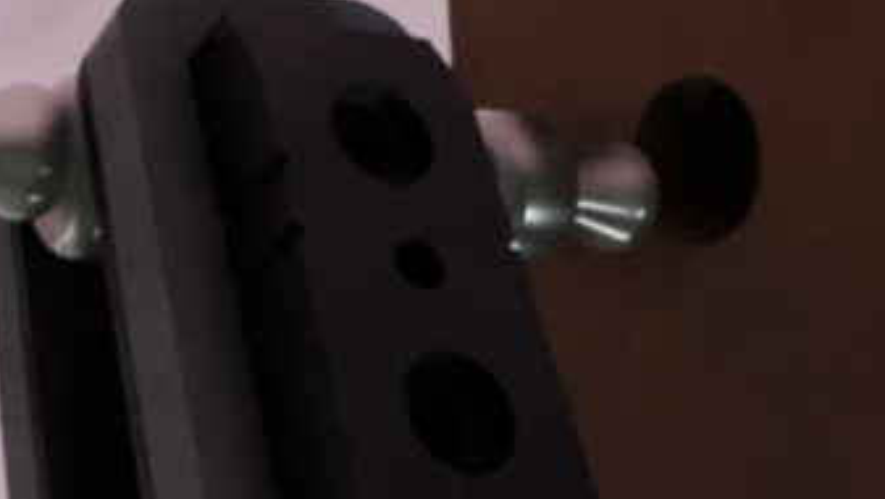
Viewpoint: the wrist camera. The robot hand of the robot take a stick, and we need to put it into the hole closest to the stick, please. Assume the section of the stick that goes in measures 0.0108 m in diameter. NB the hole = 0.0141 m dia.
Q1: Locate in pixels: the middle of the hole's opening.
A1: (692, 161)
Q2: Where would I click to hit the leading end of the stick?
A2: (628, 196)
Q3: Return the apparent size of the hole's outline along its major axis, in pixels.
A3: 175 px
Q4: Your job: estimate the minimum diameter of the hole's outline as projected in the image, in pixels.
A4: 127 px
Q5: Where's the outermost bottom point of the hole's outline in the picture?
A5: (689, 249)
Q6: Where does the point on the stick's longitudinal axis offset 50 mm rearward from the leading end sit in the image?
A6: (41, 170)
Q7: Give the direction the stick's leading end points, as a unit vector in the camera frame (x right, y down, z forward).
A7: [0.86, 0.08, 0.50]
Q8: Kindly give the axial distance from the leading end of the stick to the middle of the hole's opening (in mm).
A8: 4.9 mm
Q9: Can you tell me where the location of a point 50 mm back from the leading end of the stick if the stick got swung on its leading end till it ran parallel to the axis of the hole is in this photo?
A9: (31, 172)
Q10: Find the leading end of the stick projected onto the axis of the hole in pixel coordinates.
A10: (646, 158)
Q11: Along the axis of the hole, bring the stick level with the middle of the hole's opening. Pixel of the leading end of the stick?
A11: (674, 198)
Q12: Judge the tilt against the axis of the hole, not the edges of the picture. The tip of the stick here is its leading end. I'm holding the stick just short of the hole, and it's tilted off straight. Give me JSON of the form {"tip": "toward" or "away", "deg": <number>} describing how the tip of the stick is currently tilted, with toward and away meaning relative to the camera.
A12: {"tip": "away", "deg": 2}
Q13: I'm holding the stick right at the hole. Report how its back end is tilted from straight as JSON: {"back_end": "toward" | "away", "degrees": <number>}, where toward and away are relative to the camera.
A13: {"back_end": "toward", "degrees": 2}
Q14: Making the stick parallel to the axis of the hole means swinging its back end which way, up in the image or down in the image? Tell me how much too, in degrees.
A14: 0°
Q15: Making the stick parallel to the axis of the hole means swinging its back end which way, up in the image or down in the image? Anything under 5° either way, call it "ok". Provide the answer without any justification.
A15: ok
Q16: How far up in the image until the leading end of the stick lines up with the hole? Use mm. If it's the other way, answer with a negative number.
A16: 3.0
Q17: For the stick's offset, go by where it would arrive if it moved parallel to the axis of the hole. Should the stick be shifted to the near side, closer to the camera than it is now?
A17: Yes
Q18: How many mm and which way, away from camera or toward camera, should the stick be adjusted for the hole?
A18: 1.9 mm toward the camera.
